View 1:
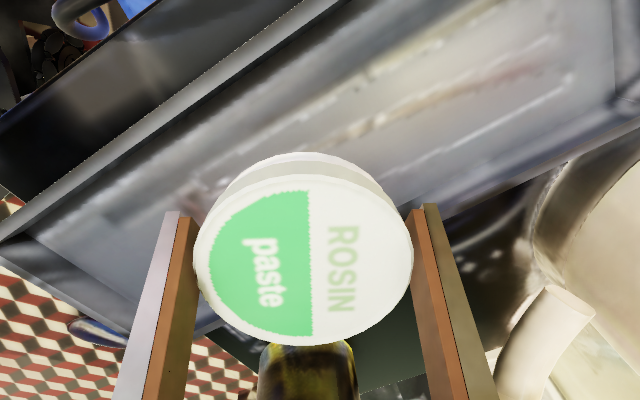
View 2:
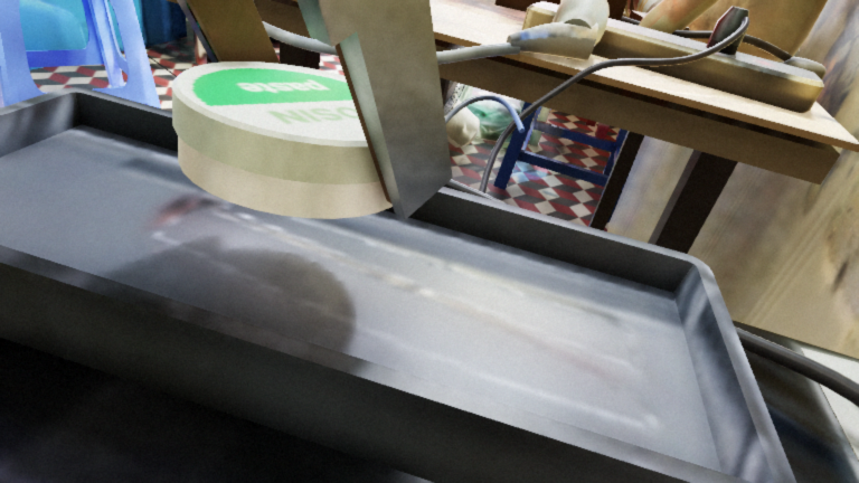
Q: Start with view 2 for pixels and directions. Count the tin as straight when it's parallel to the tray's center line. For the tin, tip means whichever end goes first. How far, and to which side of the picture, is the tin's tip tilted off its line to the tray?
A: 3° to the left
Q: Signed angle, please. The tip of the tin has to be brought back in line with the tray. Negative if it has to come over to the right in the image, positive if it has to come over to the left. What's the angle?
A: -3°
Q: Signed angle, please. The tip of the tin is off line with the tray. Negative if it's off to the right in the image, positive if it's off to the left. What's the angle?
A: 3°
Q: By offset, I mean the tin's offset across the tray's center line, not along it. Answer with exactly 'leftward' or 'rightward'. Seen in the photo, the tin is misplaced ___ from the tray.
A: leftward
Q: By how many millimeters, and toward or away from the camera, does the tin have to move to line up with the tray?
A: 4.3 mm away from the camera.
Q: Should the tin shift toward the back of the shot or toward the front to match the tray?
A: Toward the back
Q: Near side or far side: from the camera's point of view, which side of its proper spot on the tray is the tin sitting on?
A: Near side
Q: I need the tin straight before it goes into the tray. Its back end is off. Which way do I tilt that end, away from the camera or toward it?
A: Toward the camera.
